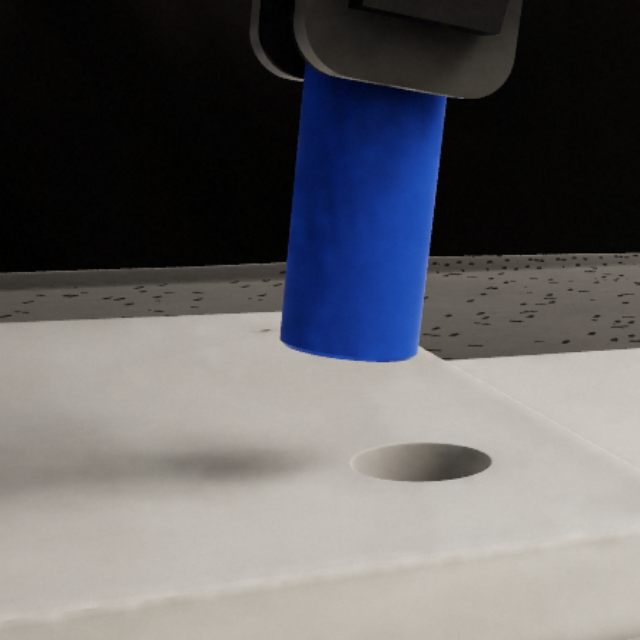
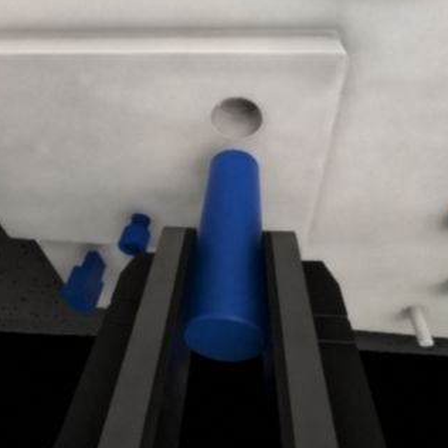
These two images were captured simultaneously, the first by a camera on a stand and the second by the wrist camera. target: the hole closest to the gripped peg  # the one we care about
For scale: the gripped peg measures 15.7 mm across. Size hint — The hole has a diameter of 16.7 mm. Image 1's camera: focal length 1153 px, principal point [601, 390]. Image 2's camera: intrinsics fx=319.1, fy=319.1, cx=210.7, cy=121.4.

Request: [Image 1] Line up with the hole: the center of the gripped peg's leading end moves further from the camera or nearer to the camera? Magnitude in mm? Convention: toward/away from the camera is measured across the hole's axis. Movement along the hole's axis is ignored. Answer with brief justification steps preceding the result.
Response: Image 1: leading end at [349, 349], hole at [421, 460]
Image 2: leading end at [234, 169], hole at [236, 119]
Let g be the gap along the axis, d the offset away from image 1's camera, and s the offset to the right in image 1
s ≈ -8.4 mm
In image 1 it looks 13.0 mm out along the axis: 0.96 g + 0.28 d + 0.01 s = 13.0
In image 2 it looks 0.3 mm across the axis (right is positive): -0.97 d + 0.24 s = 0.3
Solving: g = 14.3 mm, d = -2.4 mm
Answer: Further, 2.4 mm
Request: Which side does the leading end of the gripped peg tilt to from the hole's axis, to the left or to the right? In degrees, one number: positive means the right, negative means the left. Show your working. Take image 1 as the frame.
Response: Leading end at [349, 349]
20 mm back along its center line: [367, 176]
If it were straight, that would be at [346, 174]
The difference has a component of 20.6 px to the right
At about 9.05 px/mm, that's 20.6 / 9.05 = 2.3 mm
Its tail end leans asin(2.3 / 20) = 7° that way, so its leading end points to the left
Answer: -7
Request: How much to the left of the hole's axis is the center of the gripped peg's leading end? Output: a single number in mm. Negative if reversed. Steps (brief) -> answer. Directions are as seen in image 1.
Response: Leading end at [349, 349], hole at [421, 460]
Gap along the axis ≈ 14.3 mm
Pushed straight in, it lands at [351, 467]
Its miss has a component of 70.9 px to the left
Scale that way ≈ 8.42 px/mm
Offset = 70.9 / 8.42 = 8.4 mm
Answer: 8.4
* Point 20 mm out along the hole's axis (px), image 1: [421, 298]
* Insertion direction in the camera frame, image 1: [-0.03, 0.97, 0.22]
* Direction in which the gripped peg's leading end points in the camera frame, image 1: [-0.14, 0.98, 0.17]
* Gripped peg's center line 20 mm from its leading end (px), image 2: [231, 218]
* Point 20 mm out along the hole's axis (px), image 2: [233, 161]
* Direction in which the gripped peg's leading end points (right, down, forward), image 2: [0.10, -0.51, 0.86]
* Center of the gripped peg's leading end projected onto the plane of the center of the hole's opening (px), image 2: [235, 139]
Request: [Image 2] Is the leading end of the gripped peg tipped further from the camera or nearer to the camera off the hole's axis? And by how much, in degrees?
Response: Further, 7°
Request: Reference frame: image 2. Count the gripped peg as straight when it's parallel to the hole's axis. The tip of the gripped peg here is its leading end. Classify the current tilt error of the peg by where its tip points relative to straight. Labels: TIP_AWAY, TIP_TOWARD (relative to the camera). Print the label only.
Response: TIP_AWAY
